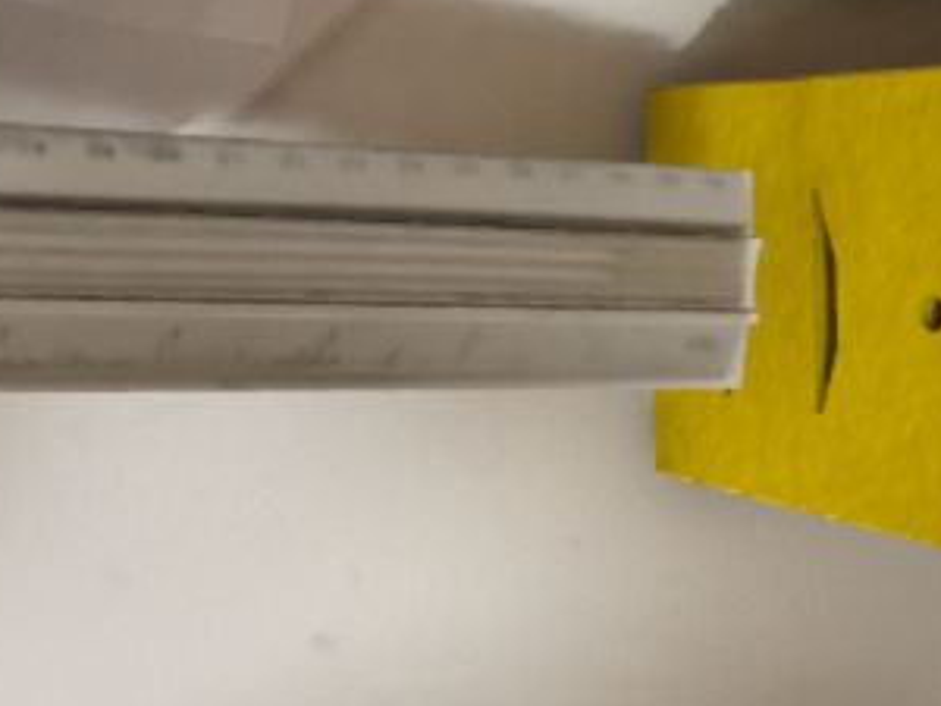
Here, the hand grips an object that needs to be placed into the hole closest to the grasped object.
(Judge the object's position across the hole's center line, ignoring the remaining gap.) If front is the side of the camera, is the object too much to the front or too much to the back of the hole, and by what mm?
Too much to the front, 6.0 mm.

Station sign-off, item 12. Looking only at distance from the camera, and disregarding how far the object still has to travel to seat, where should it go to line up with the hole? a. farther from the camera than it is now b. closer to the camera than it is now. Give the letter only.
a

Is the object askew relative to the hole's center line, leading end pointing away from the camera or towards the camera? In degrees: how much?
19° away

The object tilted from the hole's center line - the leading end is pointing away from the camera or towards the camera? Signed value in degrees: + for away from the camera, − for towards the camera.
+19

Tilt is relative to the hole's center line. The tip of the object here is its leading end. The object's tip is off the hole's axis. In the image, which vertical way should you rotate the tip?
Up

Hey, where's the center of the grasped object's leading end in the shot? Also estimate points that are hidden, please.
(750, 279)

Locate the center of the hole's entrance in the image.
(825, 302)

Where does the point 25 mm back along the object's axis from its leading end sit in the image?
(628, 276)

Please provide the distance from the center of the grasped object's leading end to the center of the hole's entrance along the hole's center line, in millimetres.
15.6

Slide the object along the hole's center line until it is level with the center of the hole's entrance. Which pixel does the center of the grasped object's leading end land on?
(850, 275)

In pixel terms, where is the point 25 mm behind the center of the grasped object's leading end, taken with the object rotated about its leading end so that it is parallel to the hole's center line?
(587, 287)

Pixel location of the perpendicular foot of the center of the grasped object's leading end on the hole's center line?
(727, 307)

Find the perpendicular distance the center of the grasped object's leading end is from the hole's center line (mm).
7.1
